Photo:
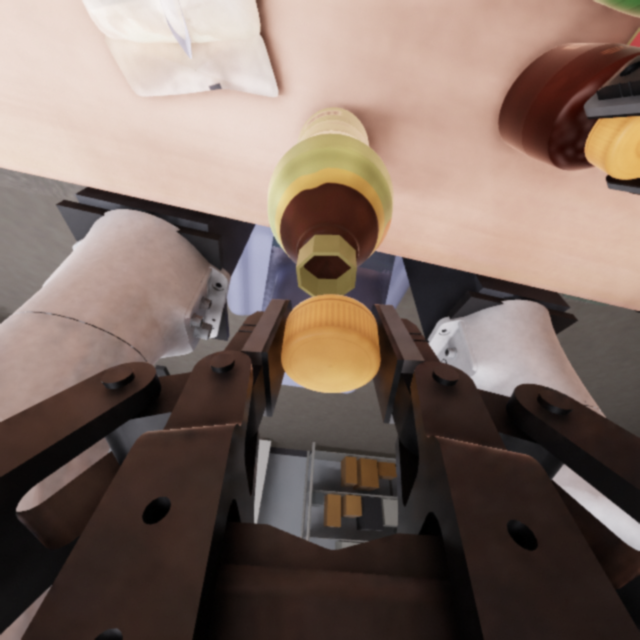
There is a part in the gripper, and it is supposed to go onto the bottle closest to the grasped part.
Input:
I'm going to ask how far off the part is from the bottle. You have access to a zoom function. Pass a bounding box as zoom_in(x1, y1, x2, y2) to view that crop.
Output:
zoom_in(210, 230, 420, 440)
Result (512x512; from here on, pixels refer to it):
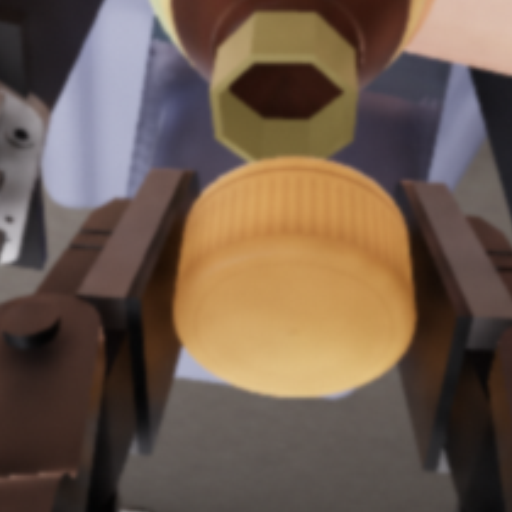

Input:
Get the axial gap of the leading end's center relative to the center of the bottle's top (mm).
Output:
26

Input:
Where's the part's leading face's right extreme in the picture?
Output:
x=405, y=248

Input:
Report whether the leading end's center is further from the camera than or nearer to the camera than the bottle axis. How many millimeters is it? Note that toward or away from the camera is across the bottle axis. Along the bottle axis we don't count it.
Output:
2 mm further

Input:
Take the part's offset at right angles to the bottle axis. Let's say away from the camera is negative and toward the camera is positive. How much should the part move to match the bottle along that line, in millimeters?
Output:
+2 mm

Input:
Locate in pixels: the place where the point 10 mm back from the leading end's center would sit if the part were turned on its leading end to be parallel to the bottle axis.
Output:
x=292, y=301

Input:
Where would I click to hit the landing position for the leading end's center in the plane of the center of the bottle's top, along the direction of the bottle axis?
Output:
x=298, y=125

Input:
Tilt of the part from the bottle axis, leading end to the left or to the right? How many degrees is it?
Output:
0 degrees

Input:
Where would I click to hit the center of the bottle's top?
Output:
x=283, y=116

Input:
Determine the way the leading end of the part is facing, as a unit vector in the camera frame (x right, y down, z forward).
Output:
[0.05, -0.65, 0.76]

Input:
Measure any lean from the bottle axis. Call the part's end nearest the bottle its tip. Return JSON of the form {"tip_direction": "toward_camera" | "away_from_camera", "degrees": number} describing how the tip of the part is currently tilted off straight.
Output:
{"tip_direction": "away_from_camera", "degrees": 8}

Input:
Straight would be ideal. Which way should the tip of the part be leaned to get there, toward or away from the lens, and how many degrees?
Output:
Toward the lens, 8°

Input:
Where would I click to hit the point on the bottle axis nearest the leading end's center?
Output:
x=276, y=234

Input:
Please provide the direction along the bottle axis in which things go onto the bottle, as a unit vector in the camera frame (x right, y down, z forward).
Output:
[0.05, -0.75, 0.66]

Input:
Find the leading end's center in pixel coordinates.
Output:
x=294, y=243
